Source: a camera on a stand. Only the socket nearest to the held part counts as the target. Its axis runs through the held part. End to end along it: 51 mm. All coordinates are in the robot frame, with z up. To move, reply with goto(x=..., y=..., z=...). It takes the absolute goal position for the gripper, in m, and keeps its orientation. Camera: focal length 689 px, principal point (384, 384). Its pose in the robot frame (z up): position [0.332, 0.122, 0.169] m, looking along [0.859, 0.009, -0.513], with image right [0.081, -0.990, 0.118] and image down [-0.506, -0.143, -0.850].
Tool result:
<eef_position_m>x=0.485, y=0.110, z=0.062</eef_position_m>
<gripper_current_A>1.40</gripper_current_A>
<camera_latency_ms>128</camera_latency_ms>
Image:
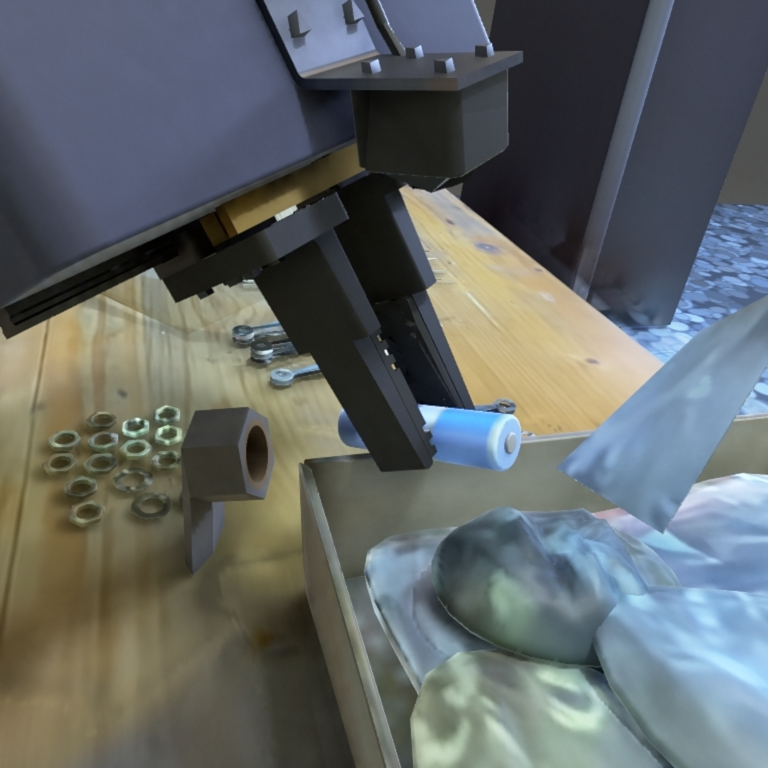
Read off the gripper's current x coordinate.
0.485 m
